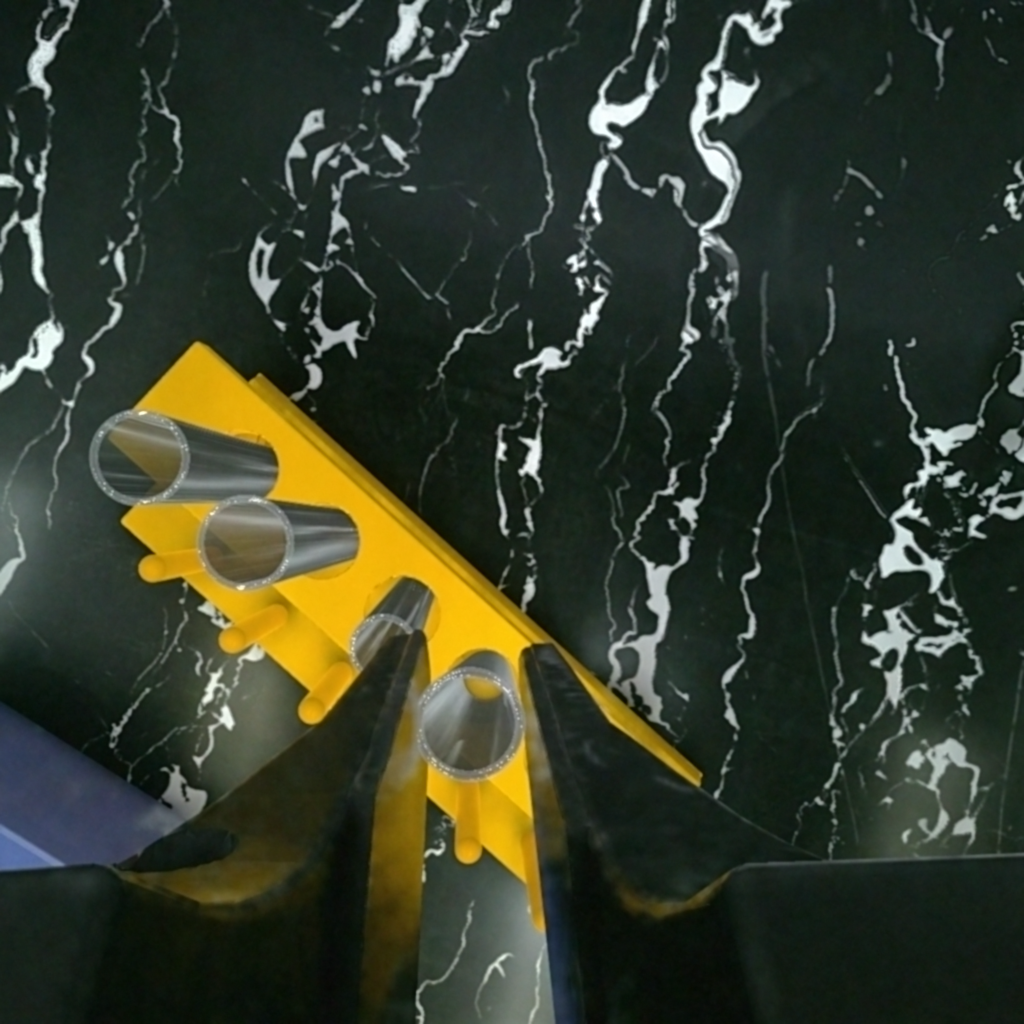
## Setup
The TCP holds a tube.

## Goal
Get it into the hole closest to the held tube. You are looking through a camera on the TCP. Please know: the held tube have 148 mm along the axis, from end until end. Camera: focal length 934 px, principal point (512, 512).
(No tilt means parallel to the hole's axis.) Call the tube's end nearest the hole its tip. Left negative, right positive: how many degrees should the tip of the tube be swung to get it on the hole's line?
-2°
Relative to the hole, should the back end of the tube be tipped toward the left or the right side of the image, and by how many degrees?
Toward the right side, 2 degrees
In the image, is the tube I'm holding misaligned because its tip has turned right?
Yes
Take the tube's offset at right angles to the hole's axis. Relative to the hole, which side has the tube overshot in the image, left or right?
Right
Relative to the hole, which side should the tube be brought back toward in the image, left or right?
Left
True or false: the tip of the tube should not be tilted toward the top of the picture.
False
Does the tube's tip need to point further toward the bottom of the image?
No
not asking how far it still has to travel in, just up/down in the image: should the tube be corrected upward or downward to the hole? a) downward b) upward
a
